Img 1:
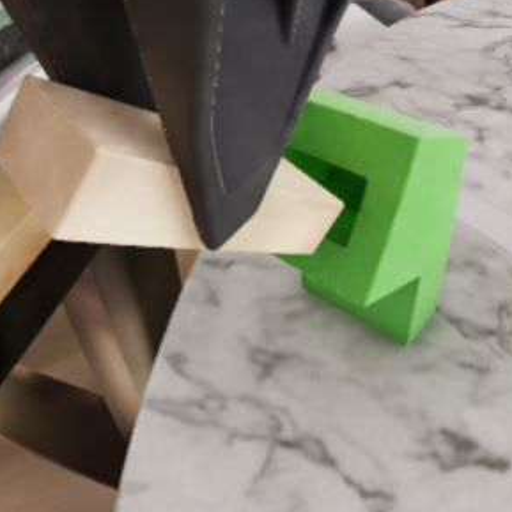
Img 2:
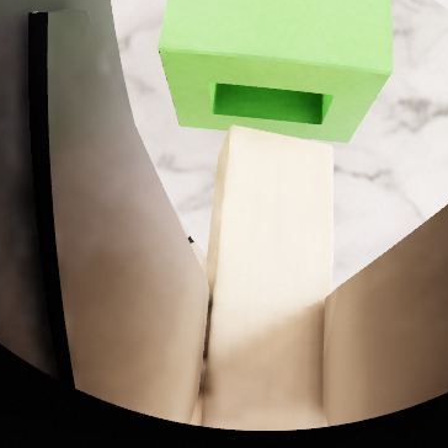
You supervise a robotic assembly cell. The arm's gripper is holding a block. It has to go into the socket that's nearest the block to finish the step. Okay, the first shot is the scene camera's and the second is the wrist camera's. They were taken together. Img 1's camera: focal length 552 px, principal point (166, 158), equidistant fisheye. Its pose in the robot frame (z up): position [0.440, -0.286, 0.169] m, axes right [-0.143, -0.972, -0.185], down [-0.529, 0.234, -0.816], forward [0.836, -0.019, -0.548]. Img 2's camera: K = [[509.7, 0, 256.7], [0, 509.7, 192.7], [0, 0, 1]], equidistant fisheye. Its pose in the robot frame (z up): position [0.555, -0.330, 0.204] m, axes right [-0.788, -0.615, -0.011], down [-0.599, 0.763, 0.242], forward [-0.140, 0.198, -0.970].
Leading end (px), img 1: (293, 201)
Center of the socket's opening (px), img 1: (311, 193)
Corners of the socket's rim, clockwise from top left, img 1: (278, 141), (368, 178), (346, 249), (261, 206)
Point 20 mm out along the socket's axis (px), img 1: (265, 201)
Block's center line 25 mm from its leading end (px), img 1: (234, 189)
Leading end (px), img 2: (274, 149)
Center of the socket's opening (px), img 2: (269, 104)
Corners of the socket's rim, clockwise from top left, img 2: (208, 82), (334, 95), (321, 125), (212, 114)
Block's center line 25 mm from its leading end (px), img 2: (268, 246)
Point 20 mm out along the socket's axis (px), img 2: (262, 181)
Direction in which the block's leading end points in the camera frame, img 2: [0.06, -0.89, 0.45]
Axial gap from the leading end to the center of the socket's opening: 11.6 mm
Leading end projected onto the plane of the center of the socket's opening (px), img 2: (277, 105)
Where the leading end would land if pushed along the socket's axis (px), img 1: (318, 196)
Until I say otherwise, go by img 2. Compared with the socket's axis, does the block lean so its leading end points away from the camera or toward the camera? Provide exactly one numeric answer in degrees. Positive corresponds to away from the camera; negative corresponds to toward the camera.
13
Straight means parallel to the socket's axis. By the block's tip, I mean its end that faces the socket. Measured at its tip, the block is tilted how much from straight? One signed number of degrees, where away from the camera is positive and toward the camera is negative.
+13°
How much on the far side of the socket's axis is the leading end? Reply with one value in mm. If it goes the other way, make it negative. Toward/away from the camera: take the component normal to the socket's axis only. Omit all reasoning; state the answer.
0.1
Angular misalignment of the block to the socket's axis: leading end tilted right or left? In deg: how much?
1° left
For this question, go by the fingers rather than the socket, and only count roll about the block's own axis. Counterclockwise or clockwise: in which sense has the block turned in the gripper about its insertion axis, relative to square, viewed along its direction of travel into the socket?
Clockwise
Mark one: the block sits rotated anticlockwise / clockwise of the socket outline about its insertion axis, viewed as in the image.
clockwise
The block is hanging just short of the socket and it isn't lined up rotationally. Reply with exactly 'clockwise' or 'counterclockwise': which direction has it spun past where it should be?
clockwise
